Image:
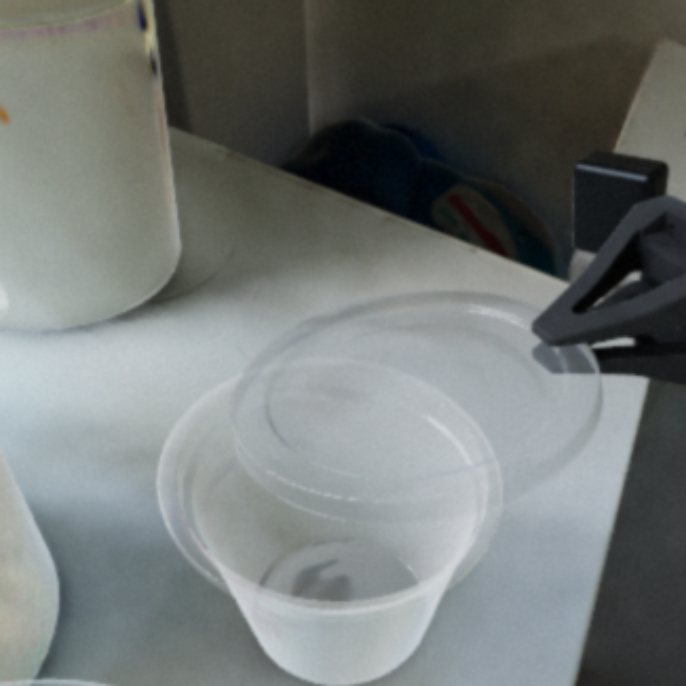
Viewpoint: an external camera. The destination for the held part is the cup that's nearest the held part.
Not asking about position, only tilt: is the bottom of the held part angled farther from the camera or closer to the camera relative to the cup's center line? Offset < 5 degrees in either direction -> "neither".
closer
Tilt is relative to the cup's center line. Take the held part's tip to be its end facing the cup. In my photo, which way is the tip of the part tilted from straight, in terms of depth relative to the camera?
Toward the camera
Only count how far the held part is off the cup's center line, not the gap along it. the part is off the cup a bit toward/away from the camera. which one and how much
away, 13 mm
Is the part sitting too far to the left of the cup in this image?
No
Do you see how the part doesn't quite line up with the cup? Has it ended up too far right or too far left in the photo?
It's ended up too far right.
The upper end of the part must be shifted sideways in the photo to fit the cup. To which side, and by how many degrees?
Right, 14°
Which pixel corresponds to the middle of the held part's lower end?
(422, 394)
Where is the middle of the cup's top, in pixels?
(342, 470)
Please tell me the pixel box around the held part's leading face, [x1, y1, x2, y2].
[233, 305, 603, 524]
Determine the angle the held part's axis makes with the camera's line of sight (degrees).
56 degrees
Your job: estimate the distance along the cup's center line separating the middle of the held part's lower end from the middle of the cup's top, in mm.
30 mm
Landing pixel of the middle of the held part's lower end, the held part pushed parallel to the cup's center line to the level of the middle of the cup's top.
(415, 451)
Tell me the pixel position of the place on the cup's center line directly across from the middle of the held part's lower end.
(341, 412)
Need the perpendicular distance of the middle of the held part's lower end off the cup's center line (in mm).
29 mm
